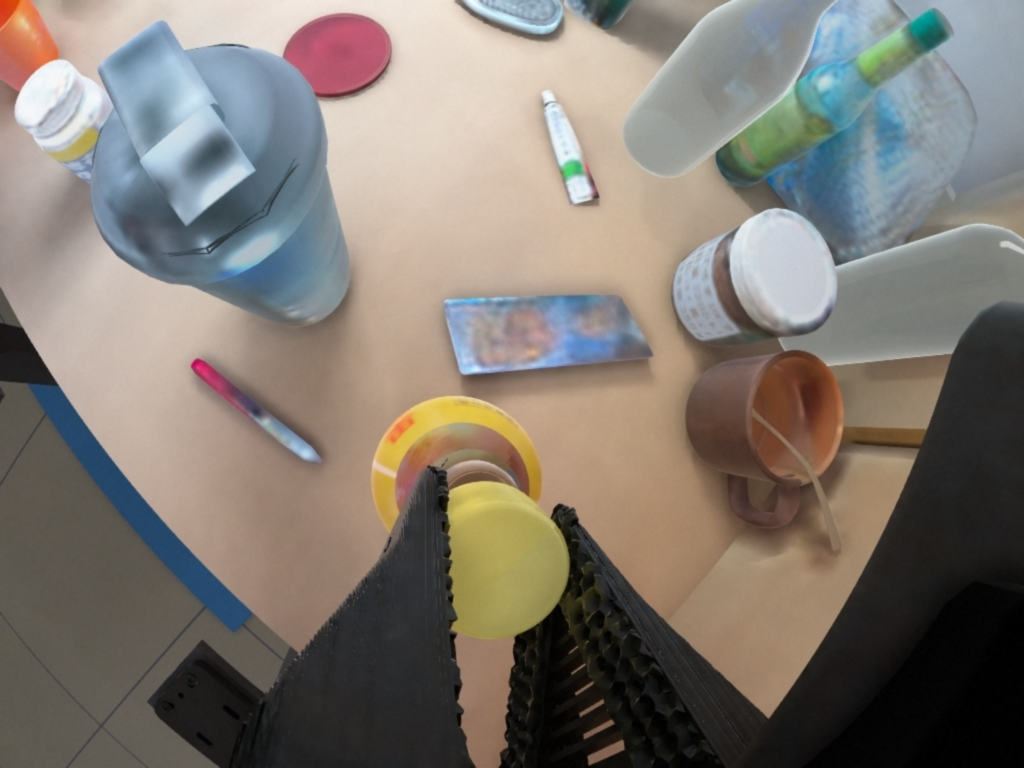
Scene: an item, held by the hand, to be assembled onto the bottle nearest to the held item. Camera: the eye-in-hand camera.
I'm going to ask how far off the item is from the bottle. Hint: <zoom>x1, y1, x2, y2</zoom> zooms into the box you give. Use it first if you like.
<zoom>310, 450, 570, 710</zoom>
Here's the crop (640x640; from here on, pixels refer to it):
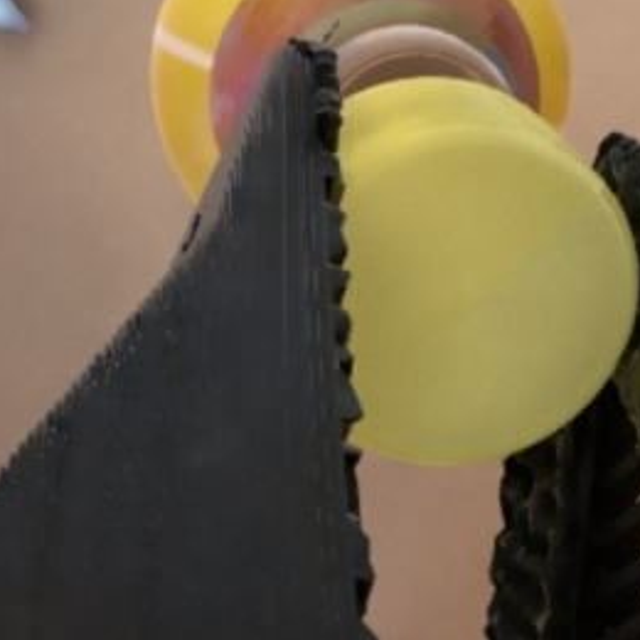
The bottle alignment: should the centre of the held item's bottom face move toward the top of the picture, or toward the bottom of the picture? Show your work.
Leading end at (424, 240), bottle at (415, 147)
Gap along the axis ≈ 34.9 mm
Pushed straight on, it lands at (379, 163)
Its miss has a component of 15.1 px toward the bottom of the picture
Scale that way ≈ 8.36 px/mm
Offset = 15.1 / 8.36 = 1.8 mm
=> up
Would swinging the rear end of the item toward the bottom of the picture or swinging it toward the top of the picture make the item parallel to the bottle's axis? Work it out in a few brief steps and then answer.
Leading end at (424, 240)
10 mm back along its center line: (447, 278)
If it were straight, that would be at (443, 270)
The difference has a component of 7.7 px toward the bottom of the picture
At about 11.41 px/mm, that's 7.7 / 11.41 = 0.7 mm
Its rear end leans asin(0.7 / 10) = 4° that way, so its leading end points toward the top of the picture
=> up
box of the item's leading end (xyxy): [254, 75, 586, 392]
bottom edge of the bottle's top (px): (416, 250)
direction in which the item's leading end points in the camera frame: [-0.24, -0.02, 0.97]
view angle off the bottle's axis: 14°
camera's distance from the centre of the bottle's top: 15.1 cm
